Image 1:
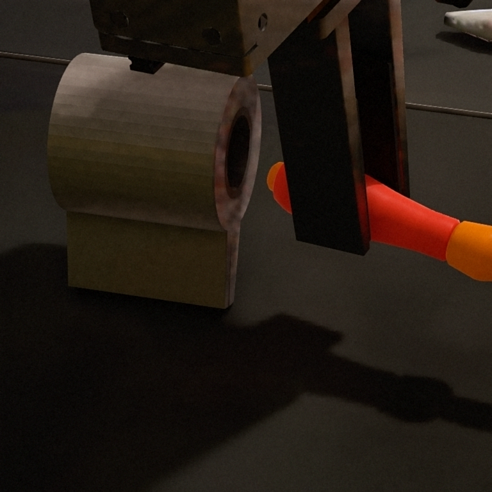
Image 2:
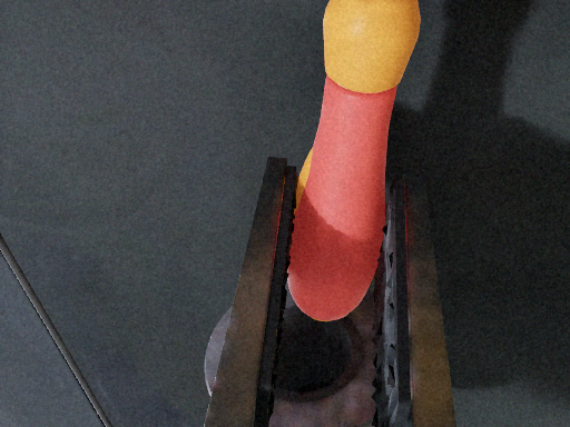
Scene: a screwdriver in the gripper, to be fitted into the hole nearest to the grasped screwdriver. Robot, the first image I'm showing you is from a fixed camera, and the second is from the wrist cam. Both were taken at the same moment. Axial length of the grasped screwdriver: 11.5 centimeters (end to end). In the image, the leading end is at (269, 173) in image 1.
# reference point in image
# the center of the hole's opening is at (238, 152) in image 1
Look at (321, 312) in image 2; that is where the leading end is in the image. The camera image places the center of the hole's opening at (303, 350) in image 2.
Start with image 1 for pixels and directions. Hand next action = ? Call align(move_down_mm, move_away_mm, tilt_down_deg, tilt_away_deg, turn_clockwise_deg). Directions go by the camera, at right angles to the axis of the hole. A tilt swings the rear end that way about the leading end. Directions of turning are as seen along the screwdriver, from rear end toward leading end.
align(-5.5, 2.9, -12, 6, 0)
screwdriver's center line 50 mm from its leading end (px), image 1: (415, 227)
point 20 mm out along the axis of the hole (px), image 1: (300, 159)
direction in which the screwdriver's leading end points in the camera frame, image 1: [-0.87, -0.34, 0.35]
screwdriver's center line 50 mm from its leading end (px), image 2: (352, 137)
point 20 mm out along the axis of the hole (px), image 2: (293, 300)
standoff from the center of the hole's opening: 11.7 mm
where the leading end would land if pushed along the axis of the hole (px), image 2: (326, 341)
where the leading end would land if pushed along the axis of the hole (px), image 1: (234, 169)
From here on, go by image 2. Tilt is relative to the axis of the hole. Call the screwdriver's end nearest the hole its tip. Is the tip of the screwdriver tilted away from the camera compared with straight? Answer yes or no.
no
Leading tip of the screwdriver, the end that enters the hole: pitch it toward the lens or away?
Away
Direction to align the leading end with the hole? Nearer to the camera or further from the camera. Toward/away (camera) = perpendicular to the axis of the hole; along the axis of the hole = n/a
nearer
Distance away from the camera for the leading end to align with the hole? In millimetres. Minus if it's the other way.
-1.4
